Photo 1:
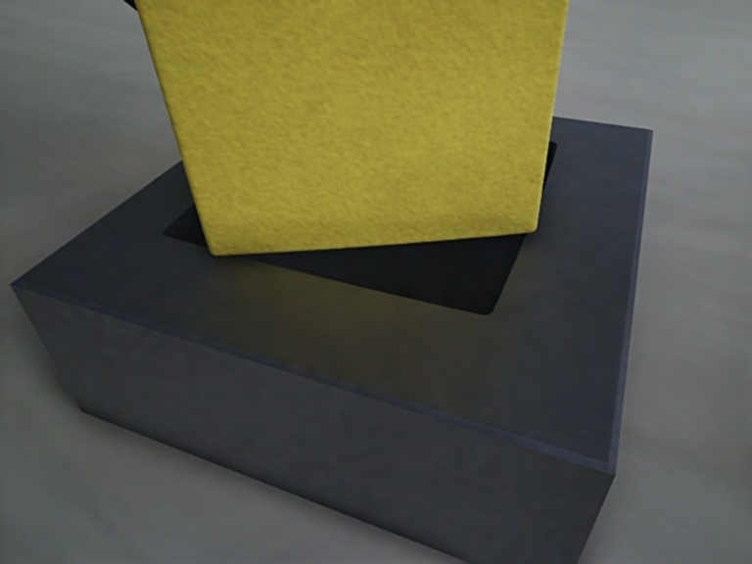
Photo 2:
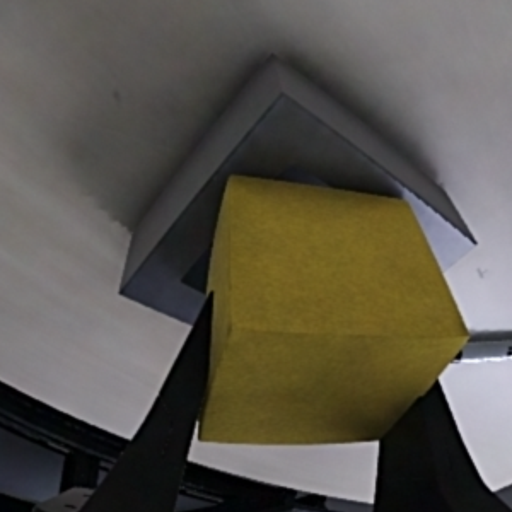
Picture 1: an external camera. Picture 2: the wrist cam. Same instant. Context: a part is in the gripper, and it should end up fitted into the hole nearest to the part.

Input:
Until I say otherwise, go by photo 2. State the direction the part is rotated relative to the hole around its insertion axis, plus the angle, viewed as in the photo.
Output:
counterclockwise, 26°

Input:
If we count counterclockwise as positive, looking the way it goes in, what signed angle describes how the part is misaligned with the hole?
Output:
26°

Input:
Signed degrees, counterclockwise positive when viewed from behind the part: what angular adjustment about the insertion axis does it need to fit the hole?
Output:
-26

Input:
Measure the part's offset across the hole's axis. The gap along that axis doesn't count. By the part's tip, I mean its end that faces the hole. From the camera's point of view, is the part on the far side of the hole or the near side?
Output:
The near side

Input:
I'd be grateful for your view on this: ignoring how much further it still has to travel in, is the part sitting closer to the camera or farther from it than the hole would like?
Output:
closer
